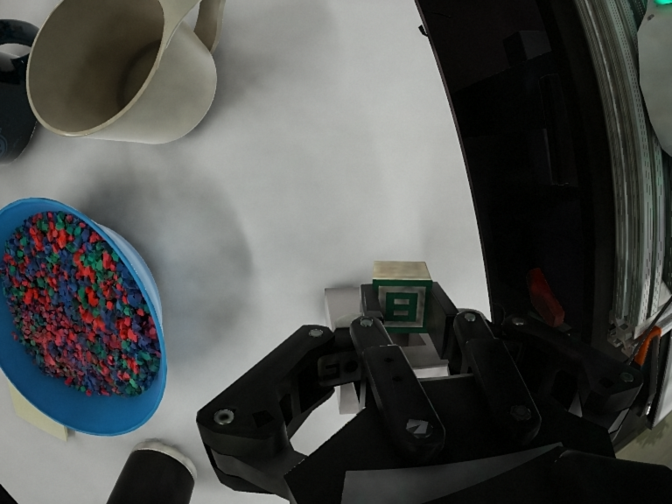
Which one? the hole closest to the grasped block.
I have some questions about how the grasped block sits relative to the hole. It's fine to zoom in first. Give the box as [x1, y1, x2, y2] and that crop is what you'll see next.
[340, 240, 460, 360]
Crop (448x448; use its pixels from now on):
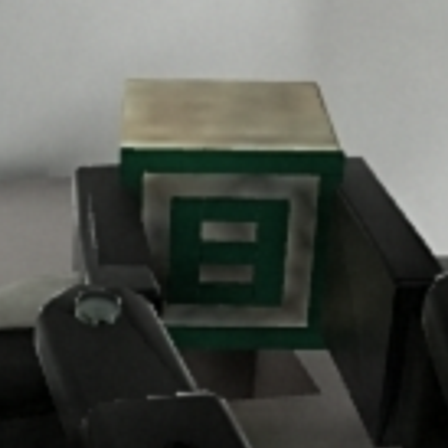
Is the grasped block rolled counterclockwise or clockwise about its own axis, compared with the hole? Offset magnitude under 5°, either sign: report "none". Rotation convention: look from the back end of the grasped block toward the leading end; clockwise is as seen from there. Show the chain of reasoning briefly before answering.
Across its leading end, its midline runs from (118, 296) to (315, 299)
Matched to the hole, that would run from (119, 306) to (311, 289)
So it's rolled about 12° clockwise
So: clockwise
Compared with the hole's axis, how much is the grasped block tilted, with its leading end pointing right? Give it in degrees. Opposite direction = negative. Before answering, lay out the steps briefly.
Leading end at (217, 298)
20 mm back along its center line: (224, 168)
If it were straight, that would be at (227, 164)
The difference has a component of 2.5 px left
At about 7.36 px/mm, that's 2.5 / 7.36 = 0.3 mm
Its back end leans asin(0.3 / 20) = 1° that way, so its leading end points right
So: 1
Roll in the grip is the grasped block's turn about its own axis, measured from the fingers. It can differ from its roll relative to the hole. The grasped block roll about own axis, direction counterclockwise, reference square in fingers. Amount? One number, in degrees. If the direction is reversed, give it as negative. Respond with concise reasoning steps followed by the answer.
Across its leading end, its midline runs from (118, 296) to (315, 299)
Square in the fingers, that would run from (118, 302) to (313, 294)
So it's rolled about 7° clockwise
So: -7
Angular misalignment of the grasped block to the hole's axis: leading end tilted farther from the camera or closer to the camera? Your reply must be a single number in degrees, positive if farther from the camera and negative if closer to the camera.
4
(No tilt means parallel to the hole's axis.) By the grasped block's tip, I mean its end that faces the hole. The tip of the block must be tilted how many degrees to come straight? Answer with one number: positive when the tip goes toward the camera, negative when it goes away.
+4°
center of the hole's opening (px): (192, 352)
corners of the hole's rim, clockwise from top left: (74, 313), (261, 303), (322, 393), (109, 409)
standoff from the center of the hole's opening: 8.5 mm
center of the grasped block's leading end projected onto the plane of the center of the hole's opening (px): (213, 352)
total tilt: 4°
